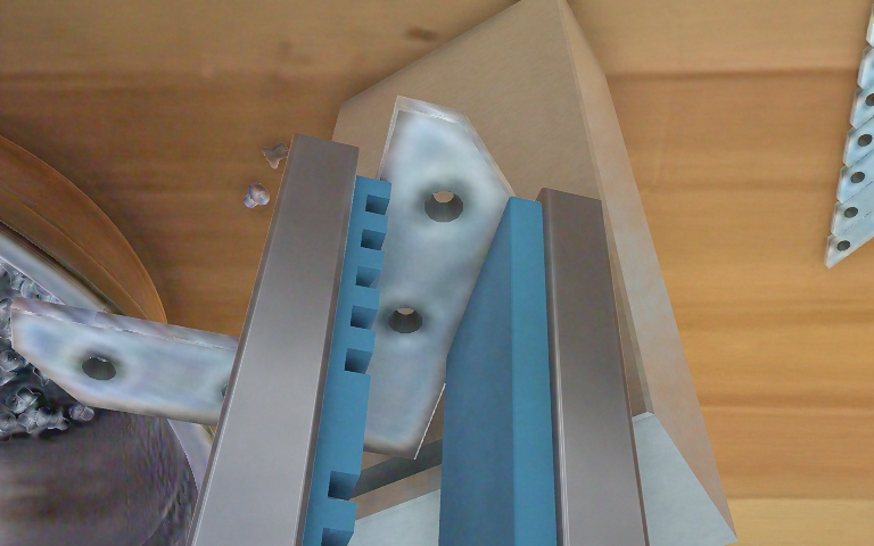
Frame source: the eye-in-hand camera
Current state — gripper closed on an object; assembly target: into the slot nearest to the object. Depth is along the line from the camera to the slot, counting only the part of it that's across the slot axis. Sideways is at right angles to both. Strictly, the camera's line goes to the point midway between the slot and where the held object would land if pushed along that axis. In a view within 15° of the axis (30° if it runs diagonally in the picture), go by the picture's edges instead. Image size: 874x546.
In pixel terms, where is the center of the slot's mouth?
[418, 459]
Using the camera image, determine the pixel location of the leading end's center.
[415, 454]
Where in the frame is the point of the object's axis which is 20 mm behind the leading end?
[319, 351]
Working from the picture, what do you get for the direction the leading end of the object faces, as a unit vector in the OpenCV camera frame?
[0.50, 0.66, 0.56]
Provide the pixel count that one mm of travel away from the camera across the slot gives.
5.3
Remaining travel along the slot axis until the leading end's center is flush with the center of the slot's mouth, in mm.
1.1 mm
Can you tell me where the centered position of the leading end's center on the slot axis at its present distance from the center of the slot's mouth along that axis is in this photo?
[414, 454]
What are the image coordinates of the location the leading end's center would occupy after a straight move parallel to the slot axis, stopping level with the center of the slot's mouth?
[420, 459]
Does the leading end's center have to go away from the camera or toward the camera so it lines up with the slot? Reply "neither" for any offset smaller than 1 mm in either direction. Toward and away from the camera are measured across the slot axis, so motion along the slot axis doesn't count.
neither
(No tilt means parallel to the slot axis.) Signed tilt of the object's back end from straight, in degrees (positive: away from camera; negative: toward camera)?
-4°
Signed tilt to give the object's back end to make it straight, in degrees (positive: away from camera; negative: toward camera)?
+4°
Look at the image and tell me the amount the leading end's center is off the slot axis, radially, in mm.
0.2
